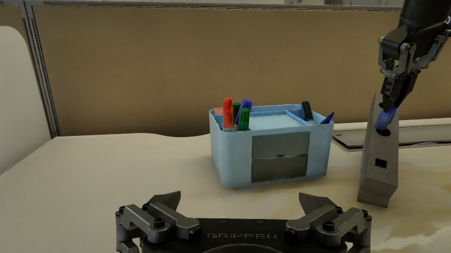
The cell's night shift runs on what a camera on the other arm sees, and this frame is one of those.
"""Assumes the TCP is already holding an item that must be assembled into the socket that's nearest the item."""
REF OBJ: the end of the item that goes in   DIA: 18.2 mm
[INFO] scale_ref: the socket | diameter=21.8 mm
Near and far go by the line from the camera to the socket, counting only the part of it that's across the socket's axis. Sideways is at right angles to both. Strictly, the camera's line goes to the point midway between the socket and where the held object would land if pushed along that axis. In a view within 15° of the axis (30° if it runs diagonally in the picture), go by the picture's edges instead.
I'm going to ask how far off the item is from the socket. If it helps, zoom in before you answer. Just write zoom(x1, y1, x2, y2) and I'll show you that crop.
zoom(330, 60, 430, 160)
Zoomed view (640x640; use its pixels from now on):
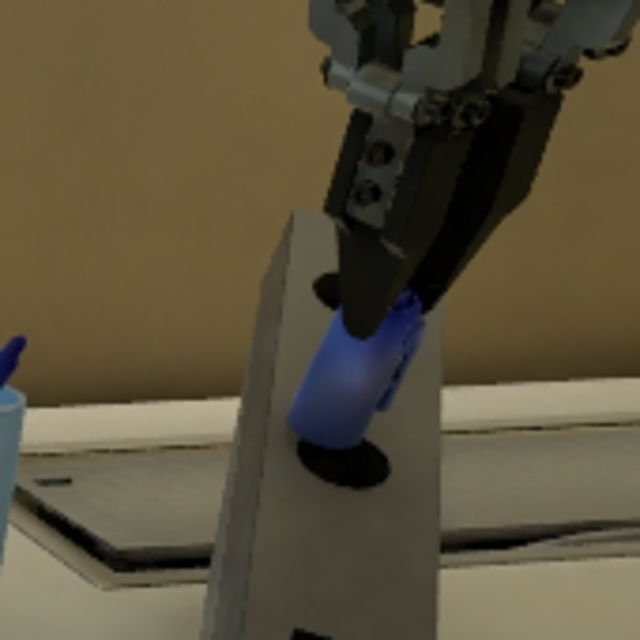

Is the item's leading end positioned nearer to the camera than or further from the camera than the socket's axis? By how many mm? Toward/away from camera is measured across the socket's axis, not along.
Further, 6 mm

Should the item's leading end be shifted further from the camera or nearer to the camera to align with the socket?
Nearer

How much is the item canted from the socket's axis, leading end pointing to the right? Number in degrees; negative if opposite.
0
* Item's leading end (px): [324, 426]
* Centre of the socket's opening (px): [342, 458]
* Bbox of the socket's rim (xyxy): [296, 429, 390, 488]
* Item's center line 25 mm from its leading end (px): [360, 353]
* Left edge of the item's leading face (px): [286, 412]
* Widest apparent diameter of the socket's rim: 99 px
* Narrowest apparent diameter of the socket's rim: 54 px
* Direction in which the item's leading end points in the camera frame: [0.05, 0.73, 0.68]
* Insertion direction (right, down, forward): [0.06, 0.72, 0.69]
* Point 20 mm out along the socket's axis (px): [372, 401]
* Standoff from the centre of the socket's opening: 3 mm
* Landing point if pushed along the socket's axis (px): [320, 433]
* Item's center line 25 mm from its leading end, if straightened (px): [359, 354]
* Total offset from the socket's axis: 10 mm
